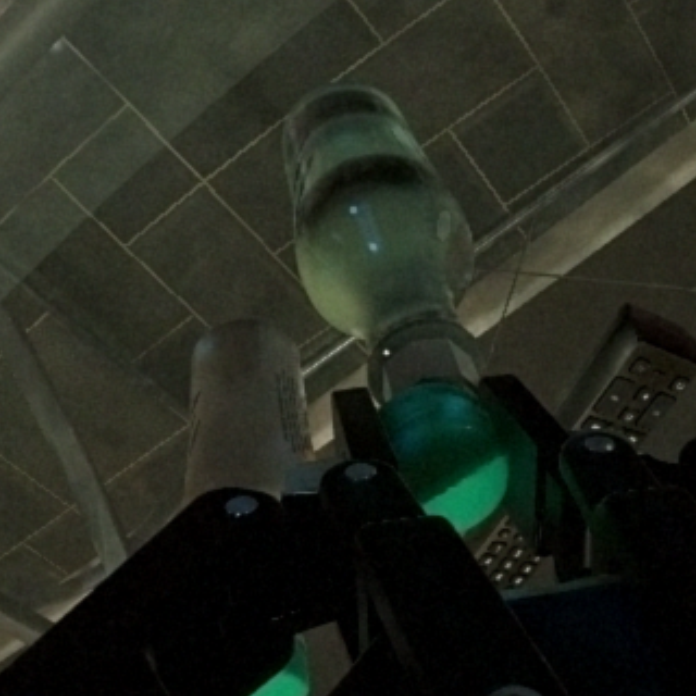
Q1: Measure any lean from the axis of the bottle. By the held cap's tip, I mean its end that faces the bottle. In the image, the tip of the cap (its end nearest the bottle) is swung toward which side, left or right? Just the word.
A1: left
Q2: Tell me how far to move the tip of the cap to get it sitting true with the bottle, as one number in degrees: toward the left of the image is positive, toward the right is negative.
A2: -4°
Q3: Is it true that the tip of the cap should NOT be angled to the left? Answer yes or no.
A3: yes
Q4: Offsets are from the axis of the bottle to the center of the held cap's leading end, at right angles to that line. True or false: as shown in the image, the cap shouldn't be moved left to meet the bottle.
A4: True
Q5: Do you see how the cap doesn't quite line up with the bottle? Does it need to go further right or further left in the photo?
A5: It needs to go further right.
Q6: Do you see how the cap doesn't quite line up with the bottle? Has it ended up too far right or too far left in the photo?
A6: It's ended up too far left.
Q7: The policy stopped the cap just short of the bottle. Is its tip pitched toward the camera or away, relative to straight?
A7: Its tip is pitched away from the camera.
